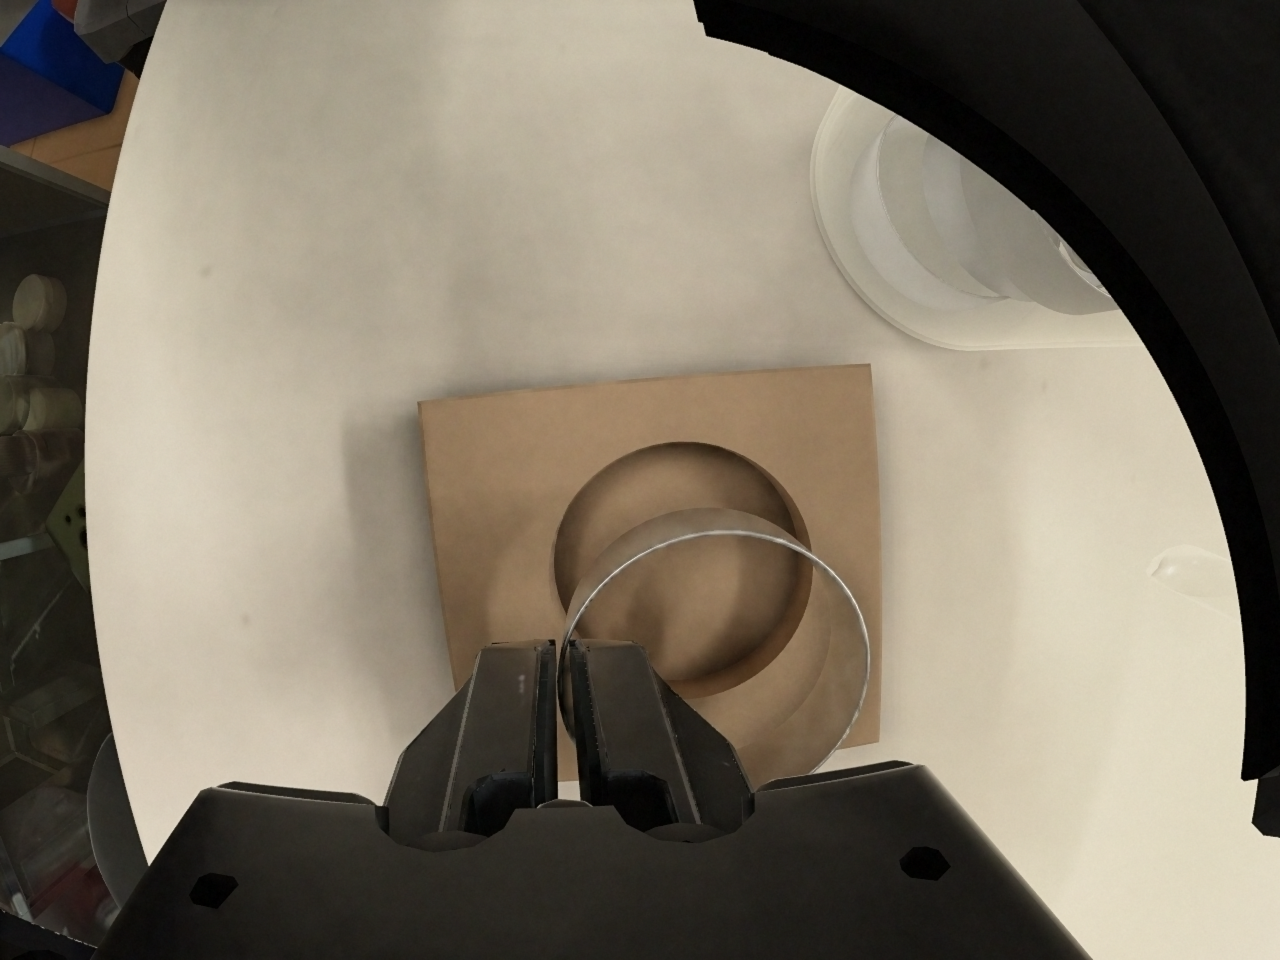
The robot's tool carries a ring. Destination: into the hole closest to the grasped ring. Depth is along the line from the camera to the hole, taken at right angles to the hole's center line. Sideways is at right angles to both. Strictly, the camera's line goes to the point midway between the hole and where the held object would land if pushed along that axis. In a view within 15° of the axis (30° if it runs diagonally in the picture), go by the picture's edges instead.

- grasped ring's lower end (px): (702, 642)
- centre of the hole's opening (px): (683, 576)
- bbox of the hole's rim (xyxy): [549, 442, 812, 699]
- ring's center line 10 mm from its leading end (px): (711, 666)
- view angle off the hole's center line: 14 deg
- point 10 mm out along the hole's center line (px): (688, 589)
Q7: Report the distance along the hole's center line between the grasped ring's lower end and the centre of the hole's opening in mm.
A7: Can't tell exactly when looking along the axis: probably 11 to 24 mm. A look from the side would help.
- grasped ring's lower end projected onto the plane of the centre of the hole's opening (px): (694, 621)
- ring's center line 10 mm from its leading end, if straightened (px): (710, 663)
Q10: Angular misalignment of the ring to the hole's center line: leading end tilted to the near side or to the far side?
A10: near side
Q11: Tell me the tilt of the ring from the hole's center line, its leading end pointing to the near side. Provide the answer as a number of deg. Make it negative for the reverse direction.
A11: 3
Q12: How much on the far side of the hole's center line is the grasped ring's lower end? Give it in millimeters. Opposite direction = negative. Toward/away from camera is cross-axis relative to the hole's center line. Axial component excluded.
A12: 9
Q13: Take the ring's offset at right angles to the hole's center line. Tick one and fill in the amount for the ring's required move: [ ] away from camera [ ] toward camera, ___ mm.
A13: Toward camera, 9 mm
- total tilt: 3 deg
